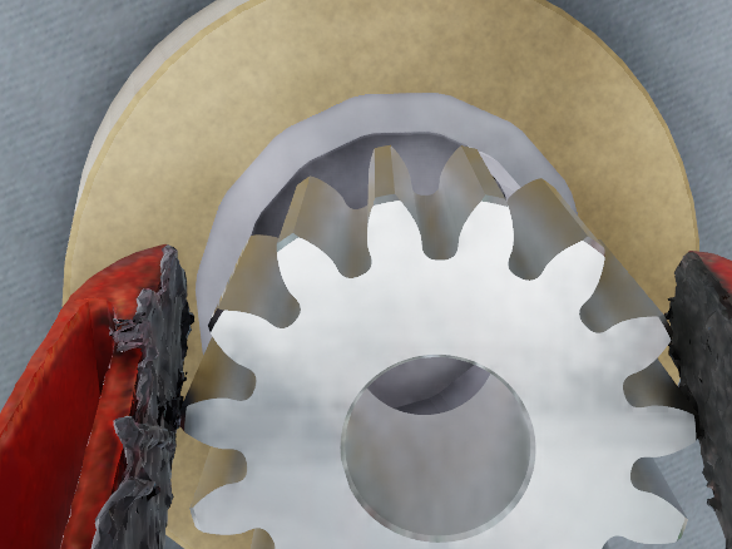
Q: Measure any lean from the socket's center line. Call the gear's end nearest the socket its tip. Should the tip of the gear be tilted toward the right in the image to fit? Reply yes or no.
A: no
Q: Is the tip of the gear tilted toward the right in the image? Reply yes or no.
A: yes
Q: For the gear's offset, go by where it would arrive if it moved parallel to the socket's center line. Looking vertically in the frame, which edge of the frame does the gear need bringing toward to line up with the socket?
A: The bottom edge
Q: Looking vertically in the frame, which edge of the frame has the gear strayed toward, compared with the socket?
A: The top edge
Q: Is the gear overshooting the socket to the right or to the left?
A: left
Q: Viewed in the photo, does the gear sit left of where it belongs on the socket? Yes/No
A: Yes
